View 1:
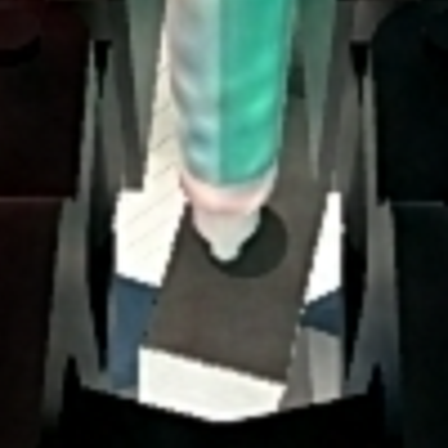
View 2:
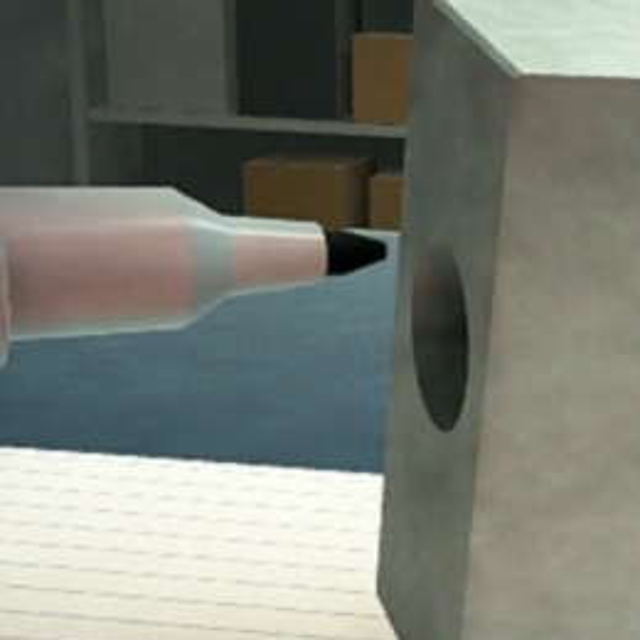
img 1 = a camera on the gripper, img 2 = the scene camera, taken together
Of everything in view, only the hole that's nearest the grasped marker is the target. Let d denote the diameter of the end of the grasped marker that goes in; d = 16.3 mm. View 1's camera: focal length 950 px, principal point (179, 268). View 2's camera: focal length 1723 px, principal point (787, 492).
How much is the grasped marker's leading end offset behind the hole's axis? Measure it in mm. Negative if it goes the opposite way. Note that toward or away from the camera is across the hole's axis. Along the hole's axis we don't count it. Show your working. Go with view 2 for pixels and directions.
View 2: leading end at (384, 250), hole at (438, 334)
View 1: leading end at (225, 261), hole at (244, 238)
Let g be the gap along the axis, d the offset away from view 2's camera, and s the offset downward in view 2
s ≈ -7.7 mm
In view 2 it looks 4.3 mm out along the axis: 0.96 g + 0.28 d + 0.01 s = 4.3
In view 1 it looks -2.7 mm across the axis (right is positive): 0.93 d - 0.35 s = -2.7
Solving: g = 6.3 mm, d = -5.8 mm
Final answer: -5.8
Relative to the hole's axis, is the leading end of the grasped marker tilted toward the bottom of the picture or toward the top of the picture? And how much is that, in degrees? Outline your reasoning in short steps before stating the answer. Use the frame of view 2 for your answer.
Leading end at (384, 250)
20 mm back along its center line: (149, 259)
If it were straight, that would be at (146, 253)
The difference has a component of 6.4 px toward the bottom of the picture
At about 12.21 px/mm, that's 6.4 / 12.21 = 0.5 mm
Its back end leans asin(0.5 / 20) = 1° that way, so its leading end points toward the top of the picture
Final answer: Up, 1°
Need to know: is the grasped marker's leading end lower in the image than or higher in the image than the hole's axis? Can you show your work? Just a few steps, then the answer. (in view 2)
Leading end at (384, 250), hole at (438, 334)
Gap along the axis ≈ 6.3 mm
Pushed straight in, it lands at (453, 249)
Its miss has a component of 84.0 px toward the top of the picture
Scale that way ≈ 10.96 px/mm
Offset = 84.0 / 10.96 = 7.7 mm
Final answer: Higher
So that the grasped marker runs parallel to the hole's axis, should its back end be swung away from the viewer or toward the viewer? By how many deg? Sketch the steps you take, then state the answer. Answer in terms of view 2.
If it were straight, the grasped marker would be seen about 75° from end-on
It's seen about 71° from end-on
Its back end leans 75 - 71 = 4° toward the viewer, so its leading end points away from the viewer
Final answer: Away, 4°
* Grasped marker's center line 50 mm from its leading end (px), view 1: (227, 112)
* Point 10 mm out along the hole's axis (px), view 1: (249, 215)
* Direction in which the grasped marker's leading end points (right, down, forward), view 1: [0.04, 0.44, 0.90]
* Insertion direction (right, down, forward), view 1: [-0.04, 0.43, 0.90]
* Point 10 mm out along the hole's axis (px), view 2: (331, 337)
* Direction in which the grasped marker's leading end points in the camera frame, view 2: [0.85, -0.11, 0.52]
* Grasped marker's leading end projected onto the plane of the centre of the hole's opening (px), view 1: (223, 274)
